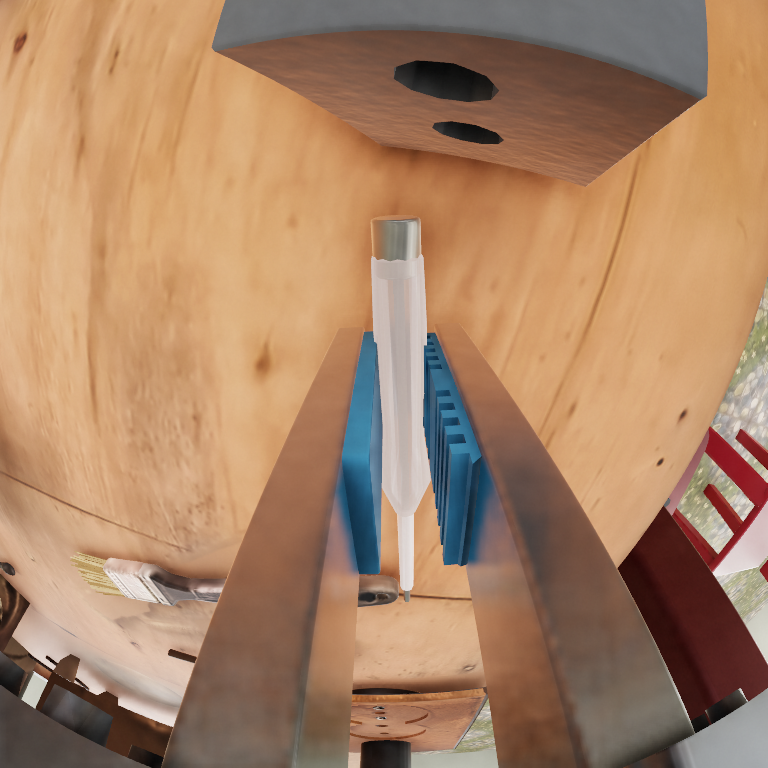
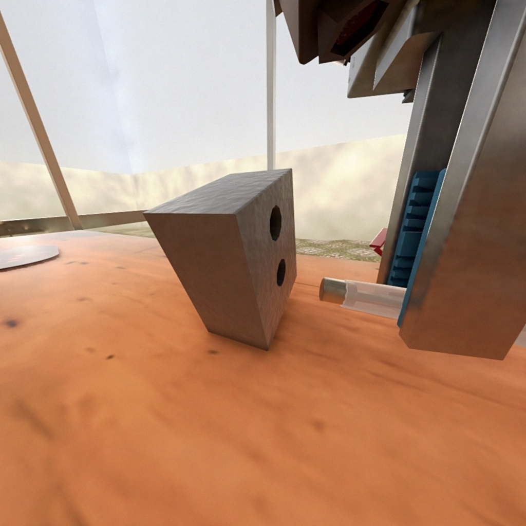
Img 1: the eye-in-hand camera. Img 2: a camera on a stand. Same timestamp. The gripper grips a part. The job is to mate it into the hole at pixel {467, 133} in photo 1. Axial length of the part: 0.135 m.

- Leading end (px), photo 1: (395, 217)
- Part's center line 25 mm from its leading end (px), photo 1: (400, 341)
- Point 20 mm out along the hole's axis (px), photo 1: (447, 235)
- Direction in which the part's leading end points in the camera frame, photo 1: [-0.05, -0.85, -0.52]
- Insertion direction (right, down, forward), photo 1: [0.17, -0.90, -0.41]
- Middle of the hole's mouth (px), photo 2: (281, 272)
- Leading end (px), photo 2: (321, 289)
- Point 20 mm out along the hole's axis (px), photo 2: (328, 279)
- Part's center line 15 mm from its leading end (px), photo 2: (365, 296)
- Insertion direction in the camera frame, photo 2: [-0.91, -0.12, 0.39]
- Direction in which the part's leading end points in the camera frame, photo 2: [-0.98, -0.16, 0.14]
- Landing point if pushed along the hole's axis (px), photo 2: (273, 281)
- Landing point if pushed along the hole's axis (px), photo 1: (413, 121)
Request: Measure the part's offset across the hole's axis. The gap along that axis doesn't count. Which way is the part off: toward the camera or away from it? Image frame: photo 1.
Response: Toward the camera, 1.1 mm.
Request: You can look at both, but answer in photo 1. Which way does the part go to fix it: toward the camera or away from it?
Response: Away from the camera, 1.1 mm.
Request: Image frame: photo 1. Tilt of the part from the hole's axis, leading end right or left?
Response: Left
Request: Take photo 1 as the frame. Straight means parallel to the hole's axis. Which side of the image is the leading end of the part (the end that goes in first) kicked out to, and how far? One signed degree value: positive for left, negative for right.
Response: 12.0°
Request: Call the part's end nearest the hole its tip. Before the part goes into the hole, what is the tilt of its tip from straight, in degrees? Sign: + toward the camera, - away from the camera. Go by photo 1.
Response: +8.3°
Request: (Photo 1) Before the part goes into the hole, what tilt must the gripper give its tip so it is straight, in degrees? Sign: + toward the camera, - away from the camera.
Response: -8.3°
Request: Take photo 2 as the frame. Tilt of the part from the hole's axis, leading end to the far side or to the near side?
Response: Near side
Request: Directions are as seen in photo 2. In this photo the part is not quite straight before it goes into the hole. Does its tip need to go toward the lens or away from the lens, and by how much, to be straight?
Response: Away from the lens, 14.5°
